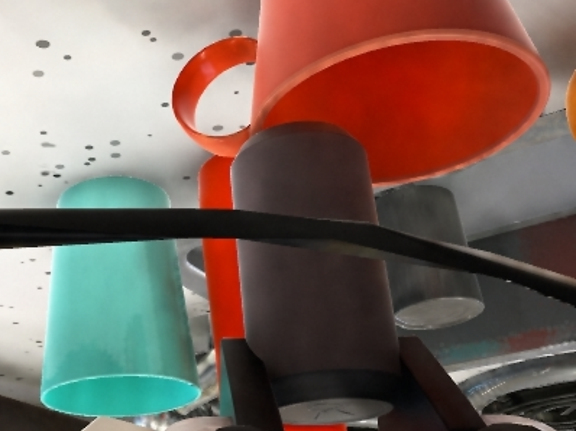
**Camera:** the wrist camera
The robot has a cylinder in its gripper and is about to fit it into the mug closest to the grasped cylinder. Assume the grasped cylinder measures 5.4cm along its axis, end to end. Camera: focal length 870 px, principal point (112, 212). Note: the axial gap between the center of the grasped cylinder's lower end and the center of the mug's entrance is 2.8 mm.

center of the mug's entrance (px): (394, 121)
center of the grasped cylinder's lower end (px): (295, 149)
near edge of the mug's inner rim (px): (388, 43)
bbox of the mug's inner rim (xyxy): [260, 39, 537, 184]
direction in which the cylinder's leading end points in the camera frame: [-0.02, -0.90, 0.43]
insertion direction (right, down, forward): [-0.03, -0.89, 0.45]
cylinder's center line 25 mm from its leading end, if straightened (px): (311, 260)
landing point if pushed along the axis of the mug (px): (293, 137)
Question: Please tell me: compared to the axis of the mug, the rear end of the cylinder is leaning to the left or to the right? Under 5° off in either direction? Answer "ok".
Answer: ok
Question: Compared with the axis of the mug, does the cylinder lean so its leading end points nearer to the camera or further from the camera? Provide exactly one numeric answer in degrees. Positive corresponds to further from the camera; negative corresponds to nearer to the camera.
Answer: -1
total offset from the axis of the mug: 20 mm
